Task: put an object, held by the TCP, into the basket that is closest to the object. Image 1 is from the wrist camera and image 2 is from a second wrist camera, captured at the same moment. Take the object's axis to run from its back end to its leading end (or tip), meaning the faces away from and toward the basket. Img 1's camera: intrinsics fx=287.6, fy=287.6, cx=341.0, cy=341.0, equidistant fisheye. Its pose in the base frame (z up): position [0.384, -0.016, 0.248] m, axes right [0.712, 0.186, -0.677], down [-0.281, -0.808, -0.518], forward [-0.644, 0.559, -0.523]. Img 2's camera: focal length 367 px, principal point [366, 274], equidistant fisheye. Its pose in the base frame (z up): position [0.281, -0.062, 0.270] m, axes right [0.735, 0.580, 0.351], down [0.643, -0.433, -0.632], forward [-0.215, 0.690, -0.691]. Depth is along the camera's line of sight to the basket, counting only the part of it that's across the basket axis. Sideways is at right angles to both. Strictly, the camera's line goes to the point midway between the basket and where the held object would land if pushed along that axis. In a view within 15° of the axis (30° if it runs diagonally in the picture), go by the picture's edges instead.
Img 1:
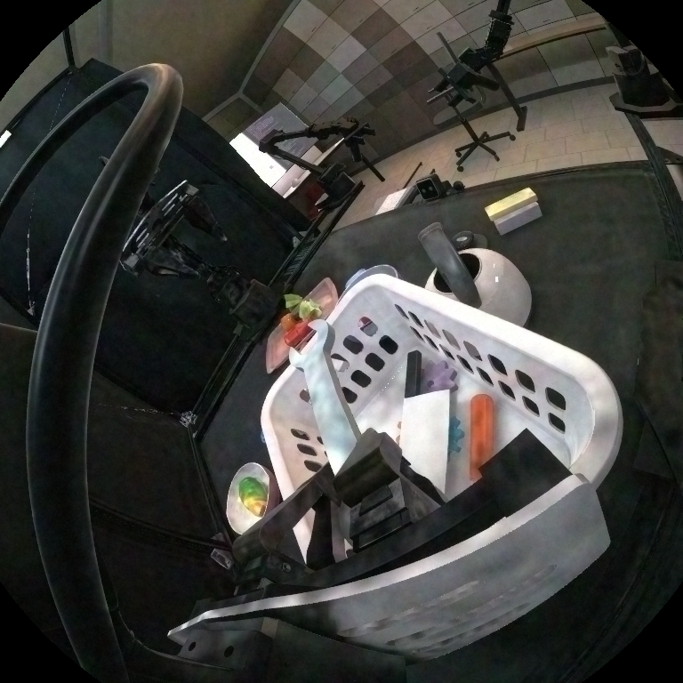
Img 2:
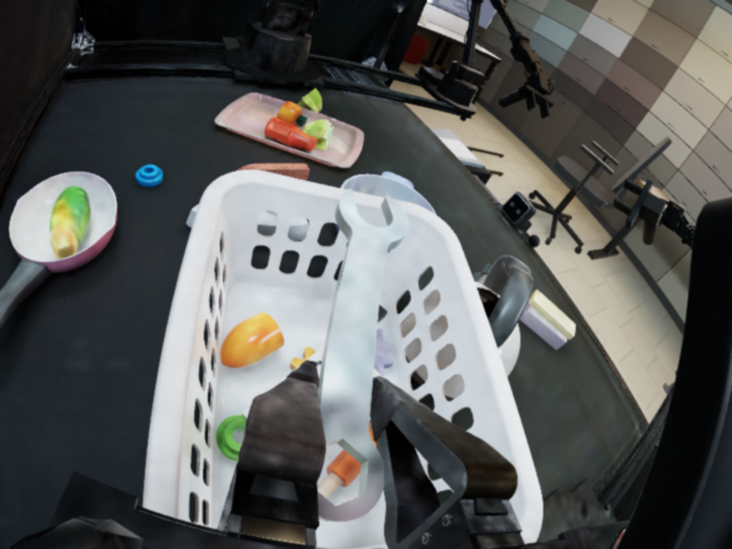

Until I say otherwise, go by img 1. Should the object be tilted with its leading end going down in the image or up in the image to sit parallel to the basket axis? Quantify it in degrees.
Down, 1°

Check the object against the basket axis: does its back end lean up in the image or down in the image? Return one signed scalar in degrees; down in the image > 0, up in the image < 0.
1

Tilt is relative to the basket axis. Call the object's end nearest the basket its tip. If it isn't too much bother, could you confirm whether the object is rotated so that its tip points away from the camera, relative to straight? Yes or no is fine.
Yes

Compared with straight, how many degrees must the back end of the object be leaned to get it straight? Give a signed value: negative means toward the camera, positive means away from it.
+4°

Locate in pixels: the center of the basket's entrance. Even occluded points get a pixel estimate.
[369, 412]

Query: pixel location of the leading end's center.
[340, 409]

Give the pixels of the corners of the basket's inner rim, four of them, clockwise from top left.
[367, 281], [612, 403], [361, 640], [266, 405]

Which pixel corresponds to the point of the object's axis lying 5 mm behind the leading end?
[335, 407]

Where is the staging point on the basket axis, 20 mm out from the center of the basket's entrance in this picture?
[350, 401]

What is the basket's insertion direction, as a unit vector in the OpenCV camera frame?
[0.68, 0.52, 0.52]

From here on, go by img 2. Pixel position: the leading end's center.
[359, 322]

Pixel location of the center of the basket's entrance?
[356, 342]

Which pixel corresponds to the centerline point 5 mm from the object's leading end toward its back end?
[363, 317]

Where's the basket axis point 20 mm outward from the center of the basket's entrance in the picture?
[369, 322]

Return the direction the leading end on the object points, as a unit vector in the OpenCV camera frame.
[-0.35, 0.58, 0.73]

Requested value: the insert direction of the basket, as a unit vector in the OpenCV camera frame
[-0.35, 0.63, 0.69]

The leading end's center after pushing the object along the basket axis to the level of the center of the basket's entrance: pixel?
[344, 345]

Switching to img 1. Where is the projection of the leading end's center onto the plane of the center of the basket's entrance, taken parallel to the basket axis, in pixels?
[364, 422]
